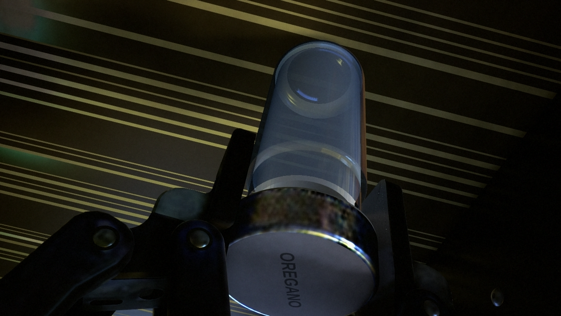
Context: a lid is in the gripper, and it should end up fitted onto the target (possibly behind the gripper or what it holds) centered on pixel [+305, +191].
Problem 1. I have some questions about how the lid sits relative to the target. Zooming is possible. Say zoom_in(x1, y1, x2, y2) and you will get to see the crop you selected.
zoom_in(150, 6, 460, 316)
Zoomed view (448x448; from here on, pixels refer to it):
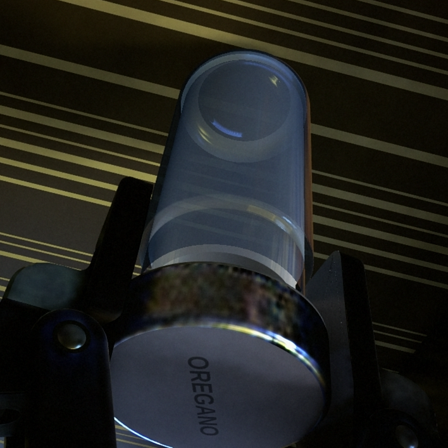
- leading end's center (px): [214, 338]

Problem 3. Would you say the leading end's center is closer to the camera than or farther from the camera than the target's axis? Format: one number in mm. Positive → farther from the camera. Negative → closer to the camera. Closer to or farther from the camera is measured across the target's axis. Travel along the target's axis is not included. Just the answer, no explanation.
-11.5

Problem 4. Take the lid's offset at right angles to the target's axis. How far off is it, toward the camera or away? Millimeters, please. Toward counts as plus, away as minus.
+11.5 mm
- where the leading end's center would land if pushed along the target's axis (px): [227, 234]
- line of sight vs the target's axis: 46 degrees

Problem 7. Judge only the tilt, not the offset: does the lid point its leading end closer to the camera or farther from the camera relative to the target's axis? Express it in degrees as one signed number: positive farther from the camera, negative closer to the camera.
-1
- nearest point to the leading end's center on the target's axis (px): [211, 372]
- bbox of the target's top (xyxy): [139, 203, 310, 323]
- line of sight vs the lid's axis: 53 degrees
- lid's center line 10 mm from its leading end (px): [209, 381]
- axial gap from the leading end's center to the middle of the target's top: 30.4 mm
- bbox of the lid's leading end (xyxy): [104, 260, 328, 400]
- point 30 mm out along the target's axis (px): [211, 370]
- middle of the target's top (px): [223, 268]
